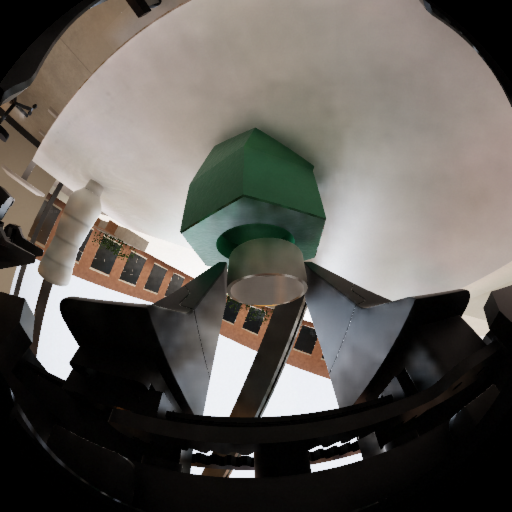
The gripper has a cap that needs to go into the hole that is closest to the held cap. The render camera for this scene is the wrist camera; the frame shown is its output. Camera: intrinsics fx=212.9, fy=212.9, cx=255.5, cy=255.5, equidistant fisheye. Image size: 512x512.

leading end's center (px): (266, 258)
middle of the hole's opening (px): (255, 246)
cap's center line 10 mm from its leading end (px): (266, 275)
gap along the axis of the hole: 0.0048 m
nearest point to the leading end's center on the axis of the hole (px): (256, 254)
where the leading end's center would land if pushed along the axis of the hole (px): (265, 249)

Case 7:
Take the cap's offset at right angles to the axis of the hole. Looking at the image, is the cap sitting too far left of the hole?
No

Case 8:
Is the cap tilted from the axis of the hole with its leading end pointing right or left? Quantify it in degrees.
1° right

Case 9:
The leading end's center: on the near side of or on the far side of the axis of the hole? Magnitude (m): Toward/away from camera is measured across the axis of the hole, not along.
0.0041 m to the far side

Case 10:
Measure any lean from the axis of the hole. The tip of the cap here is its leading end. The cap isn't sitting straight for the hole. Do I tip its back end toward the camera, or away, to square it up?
Away

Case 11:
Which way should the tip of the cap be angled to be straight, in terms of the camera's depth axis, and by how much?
Toward the camera, 6°
